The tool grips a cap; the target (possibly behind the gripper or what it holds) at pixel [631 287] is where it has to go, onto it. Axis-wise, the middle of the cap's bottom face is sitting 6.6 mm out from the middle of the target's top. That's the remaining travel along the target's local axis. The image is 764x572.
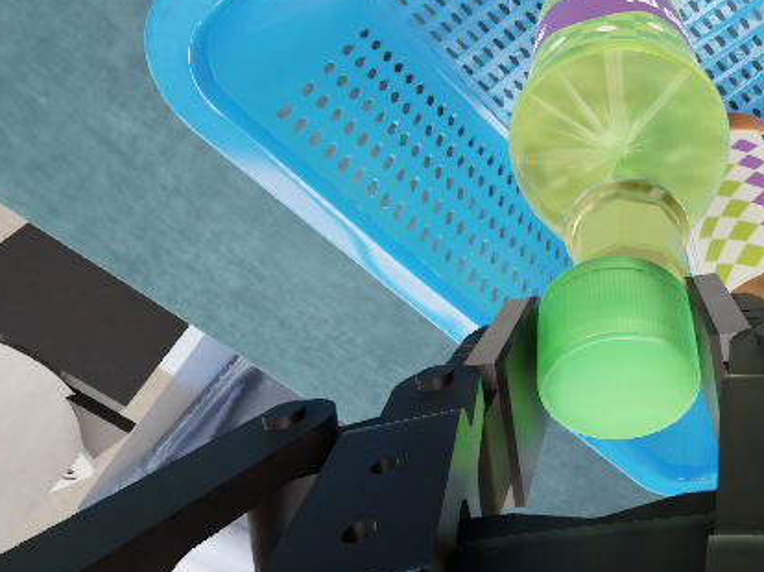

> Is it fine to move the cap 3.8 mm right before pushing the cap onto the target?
Yes. It's already straight, so go ahead.
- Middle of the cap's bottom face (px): (614, 313)
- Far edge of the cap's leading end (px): (618, 365)
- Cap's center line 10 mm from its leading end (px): (617, 353)
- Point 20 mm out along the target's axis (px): (637, 363)
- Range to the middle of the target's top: 13.4 cm
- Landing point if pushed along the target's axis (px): (613, 290)
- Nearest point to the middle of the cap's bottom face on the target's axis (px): (633, 309)
